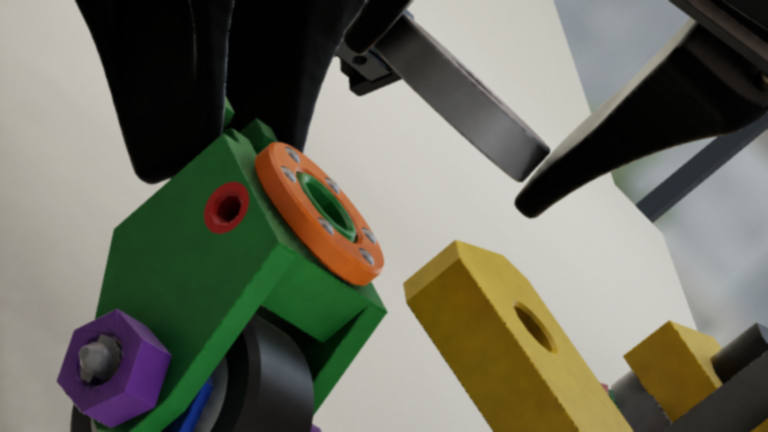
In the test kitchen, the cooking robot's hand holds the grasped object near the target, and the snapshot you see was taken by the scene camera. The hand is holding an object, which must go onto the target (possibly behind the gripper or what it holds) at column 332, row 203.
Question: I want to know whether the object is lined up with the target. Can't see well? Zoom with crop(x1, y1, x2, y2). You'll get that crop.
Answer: crop(210, 0, 580, 370)
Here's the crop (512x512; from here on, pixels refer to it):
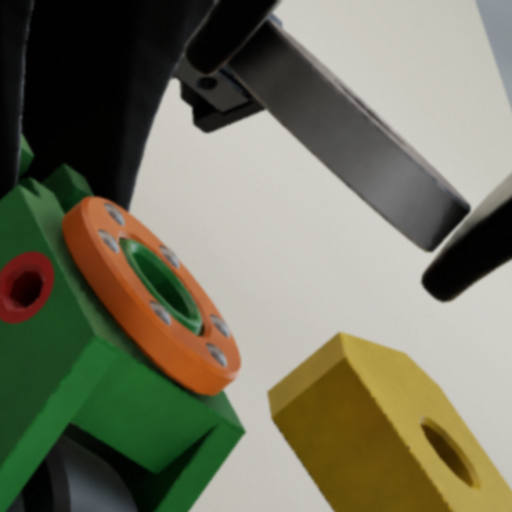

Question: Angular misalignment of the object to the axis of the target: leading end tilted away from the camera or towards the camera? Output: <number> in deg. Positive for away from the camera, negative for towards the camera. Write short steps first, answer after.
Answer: Leading end at (327, 159)
10 mm back along its center line: (368, 115)
If it were straight, that would be at (372, 120)
The difference has a component of 1.4 px away from the camera
At about 1.03 px/mm, that's 1.4 / 1.03 = 1.4 mm
Its back end leans asin(1.4 / 10) = 8° that way, so its leading end points towards the camera
Final answer: -8

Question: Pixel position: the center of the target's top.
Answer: (169, 281)

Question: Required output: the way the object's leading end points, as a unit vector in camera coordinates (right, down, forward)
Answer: [-0.68, 0.73, 0.09]

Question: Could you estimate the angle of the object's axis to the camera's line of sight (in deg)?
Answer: 87 deg

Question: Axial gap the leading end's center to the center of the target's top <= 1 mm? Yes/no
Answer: No

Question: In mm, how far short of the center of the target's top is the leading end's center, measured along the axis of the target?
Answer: 34.7 mm

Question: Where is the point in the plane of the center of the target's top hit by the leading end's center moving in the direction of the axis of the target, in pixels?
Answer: (173, 289)
